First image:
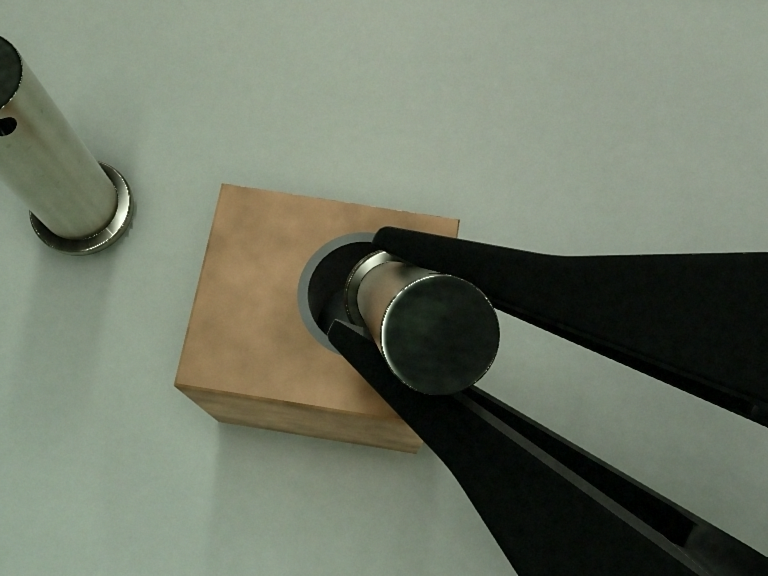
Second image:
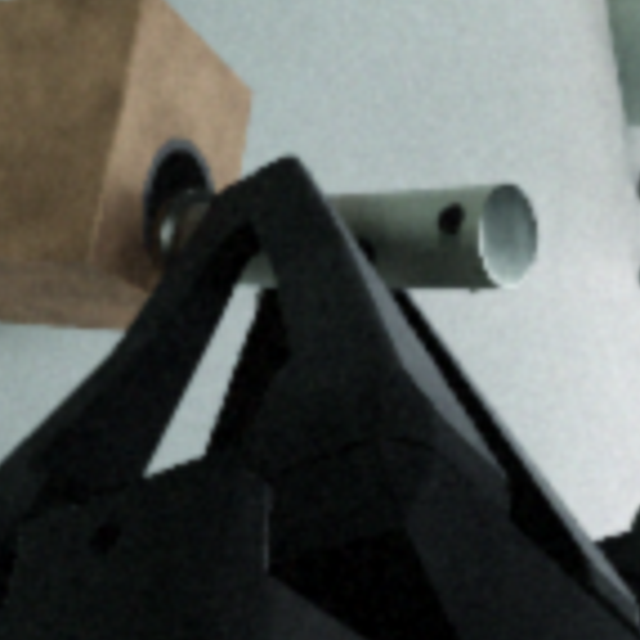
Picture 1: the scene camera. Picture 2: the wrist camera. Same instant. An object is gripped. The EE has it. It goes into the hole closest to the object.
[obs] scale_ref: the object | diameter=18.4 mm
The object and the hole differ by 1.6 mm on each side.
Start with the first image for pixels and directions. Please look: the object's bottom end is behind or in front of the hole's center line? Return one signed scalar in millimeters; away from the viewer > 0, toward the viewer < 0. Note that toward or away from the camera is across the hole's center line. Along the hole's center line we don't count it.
-1
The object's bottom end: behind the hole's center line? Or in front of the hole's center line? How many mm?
in front, 1 mm
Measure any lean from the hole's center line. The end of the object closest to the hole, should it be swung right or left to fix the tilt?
It should be swung right.
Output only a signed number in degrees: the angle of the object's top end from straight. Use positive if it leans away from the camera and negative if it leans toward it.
-21
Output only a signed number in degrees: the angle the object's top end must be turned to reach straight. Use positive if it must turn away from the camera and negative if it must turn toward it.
21
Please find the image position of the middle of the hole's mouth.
[363, 294]
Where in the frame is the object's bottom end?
[392, 297]
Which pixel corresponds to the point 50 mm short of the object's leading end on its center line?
[425, 324]
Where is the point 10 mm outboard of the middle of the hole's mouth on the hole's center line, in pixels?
[363, 278]
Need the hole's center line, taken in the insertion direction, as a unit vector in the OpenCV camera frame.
[-0.02, 0.30, 0.95]
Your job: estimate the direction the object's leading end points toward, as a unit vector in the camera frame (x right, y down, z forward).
[-0.07, -0.06, 1.00]
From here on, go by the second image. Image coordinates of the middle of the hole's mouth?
[181, 213]
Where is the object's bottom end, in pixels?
[192, 243]
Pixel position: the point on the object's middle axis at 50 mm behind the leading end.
[431, 239]
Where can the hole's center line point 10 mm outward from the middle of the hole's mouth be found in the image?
[234, 212]
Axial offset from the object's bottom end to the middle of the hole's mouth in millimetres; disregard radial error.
4 mm
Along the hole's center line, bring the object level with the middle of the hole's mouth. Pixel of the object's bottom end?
[173, 243]
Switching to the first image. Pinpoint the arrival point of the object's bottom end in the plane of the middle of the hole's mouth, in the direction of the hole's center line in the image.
[391, 302]
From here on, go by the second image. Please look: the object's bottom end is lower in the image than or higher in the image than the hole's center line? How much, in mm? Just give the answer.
lower, 5 mm
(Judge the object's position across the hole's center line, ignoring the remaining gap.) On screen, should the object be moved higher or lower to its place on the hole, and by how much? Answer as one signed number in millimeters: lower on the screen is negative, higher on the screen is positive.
+5 mm
